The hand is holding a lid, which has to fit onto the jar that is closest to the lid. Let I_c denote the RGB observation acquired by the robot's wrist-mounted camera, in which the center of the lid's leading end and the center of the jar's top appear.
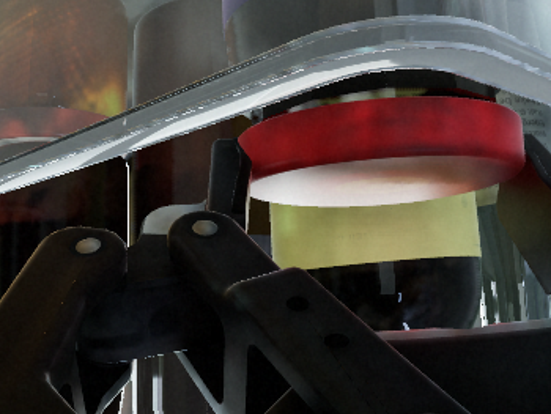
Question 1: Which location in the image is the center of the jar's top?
[377, 128]

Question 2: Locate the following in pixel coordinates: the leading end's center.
[379, 137]

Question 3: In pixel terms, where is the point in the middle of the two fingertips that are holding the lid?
[370, 169]

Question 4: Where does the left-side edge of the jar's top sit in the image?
[253, 139]

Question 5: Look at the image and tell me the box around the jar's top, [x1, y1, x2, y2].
[252, 89, 499, 156]

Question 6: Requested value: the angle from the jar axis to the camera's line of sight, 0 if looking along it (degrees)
76°

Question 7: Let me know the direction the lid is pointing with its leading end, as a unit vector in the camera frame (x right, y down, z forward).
[-0.01, -0.93, 0.37]

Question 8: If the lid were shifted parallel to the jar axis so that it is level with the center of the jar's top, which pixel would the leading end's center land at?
[378, 124]

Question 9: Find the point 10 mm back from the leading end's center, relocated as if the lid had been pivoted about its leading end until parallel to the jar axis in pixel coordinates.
[382, 181]

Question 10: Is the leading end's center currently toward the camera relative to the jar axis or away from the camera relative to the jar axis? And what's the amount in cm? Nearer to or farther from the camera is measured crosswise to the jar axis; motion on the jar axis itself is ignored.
toward, 0.4 cm

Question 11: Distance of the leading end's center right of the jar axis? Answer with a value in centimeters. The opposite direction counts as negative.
0.0

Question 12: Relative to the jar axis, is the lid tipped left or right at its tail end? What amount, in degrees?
left, 1°
